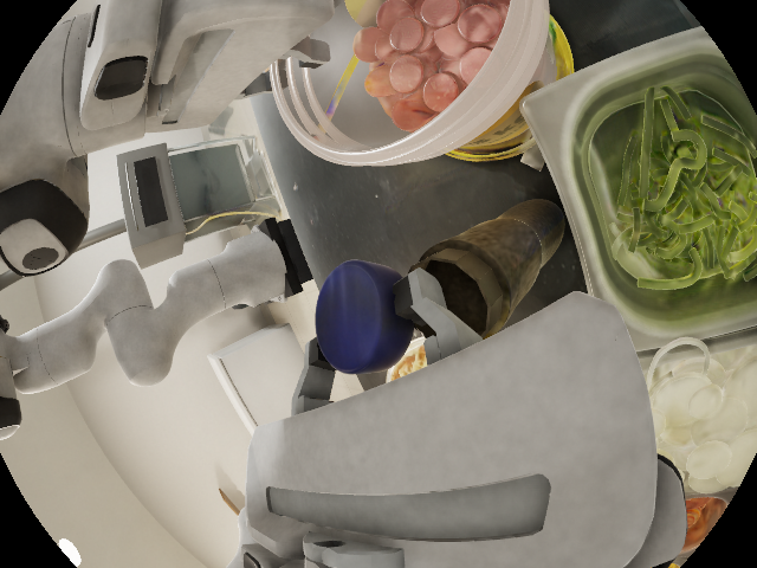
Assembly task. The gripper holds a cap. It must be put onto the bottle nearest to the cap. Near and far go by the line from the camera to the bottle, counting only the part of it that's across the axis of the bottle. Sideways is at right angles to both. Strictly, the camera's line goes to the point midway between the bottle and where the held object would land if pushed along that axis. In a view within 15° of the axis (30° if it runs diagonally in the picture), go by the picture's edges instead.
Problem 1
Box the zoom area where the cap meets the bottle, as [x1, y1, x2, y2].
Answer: [290, 170, 550, 430]
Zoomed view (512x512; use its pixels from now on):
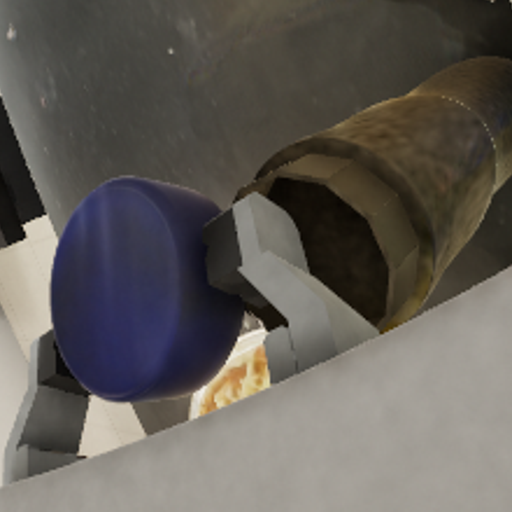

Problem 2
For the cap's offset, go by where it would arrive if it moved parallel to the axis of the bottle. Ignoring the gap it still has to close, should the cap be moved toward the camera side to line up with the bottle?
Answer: Yes

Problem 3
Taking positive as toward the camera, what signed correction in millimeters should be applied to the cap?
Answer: +30.3 mm

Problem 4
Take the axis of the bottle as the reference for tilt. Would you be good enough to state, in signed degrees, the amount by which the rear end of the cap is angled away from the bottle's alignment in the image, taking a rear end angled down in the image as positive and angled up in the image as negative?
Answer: -23.9°

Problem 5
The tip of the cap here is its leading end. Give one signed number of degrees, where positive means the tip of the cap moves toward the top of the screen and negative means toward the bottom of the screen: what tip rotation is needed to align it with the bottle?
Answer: 23.9
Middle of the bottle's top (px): [301, 270]
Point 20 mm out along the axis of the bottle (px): [255, 306]
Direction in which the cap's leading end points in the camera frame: [0.71, 0.13, 0.69]
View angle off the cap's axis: 46.5°
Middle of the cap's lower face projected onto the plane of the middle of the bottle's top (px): [202, 269]
